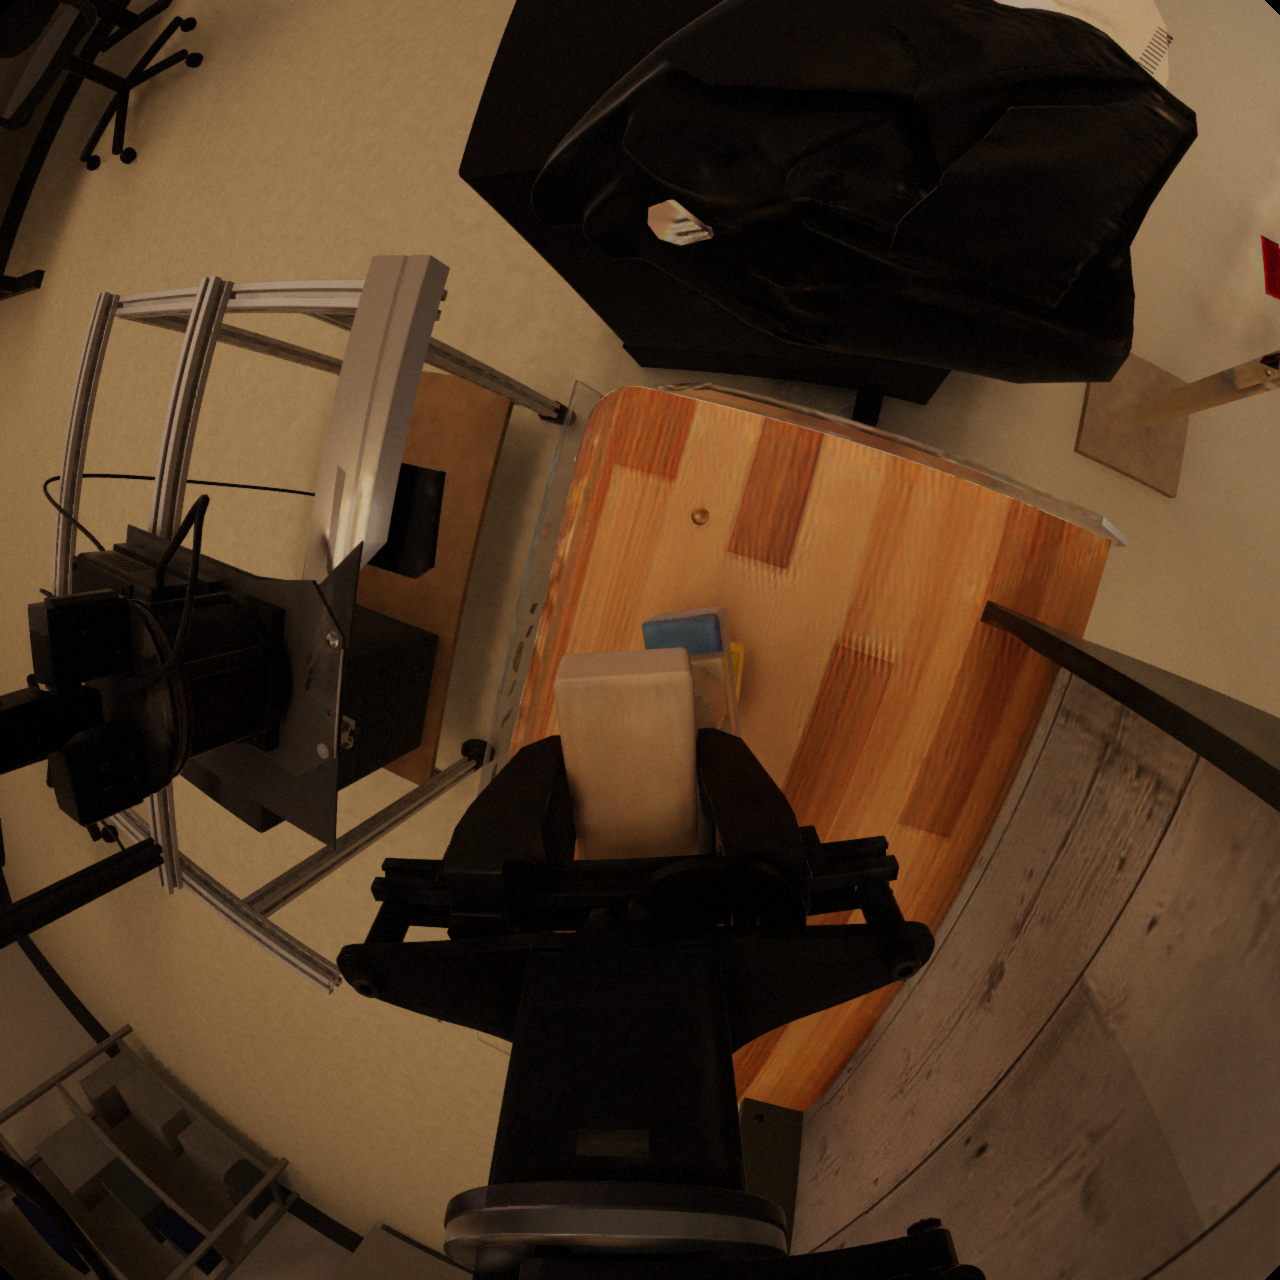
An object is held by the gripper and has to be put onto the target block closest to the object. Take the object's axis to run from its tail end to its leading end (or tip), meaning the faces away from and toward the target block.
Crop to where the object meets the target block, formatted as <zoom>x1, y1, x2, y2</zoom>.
<zoom>430, 500, 860, 930</zoom>
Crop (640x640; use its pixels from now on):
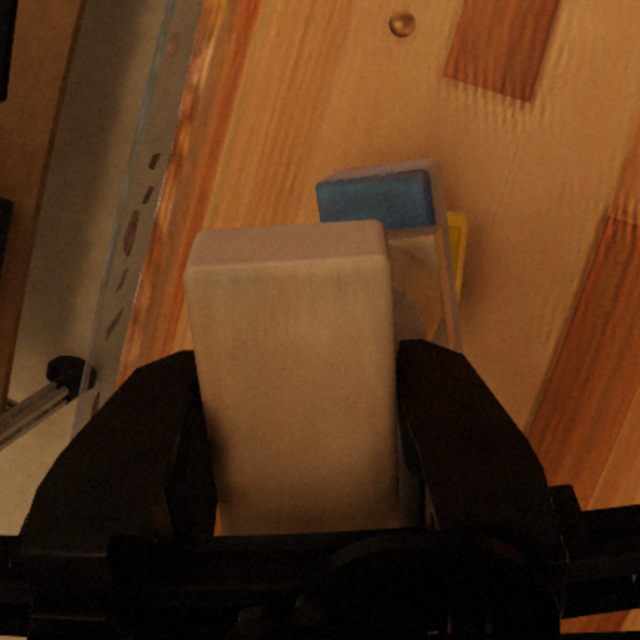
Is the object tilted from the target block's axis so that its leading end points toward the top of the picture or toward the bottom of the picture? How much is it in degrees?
13° up
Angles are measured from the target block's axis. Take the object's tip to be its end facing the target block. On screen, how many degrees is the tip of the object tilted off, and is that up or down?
13°, up
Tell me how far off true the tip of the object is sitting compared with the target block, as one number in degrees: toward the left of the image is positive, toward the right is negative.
14°
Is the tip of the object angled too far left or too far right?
Too far left
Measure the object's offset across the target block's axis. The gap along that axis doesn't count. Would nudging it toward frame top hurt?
Yes
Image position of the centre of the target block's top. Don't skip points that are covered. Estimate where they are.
[355, 338]
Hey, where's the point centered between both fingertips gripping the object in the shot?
[304, 401]
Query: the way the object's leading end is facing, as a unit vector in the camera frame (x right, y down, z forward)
[0.00, -0.37, 0.93]
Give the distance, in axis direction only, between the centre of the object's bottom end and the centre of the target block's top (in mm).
40.4
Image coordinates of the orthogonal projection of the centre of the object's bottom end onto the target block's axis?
[306, 407]
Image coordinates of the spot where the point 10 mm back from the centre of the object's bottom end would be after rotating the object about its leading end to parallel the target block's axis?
[287, 414]
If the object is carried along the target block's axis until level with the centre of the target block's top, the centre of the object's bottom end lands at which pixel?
[353, 326]
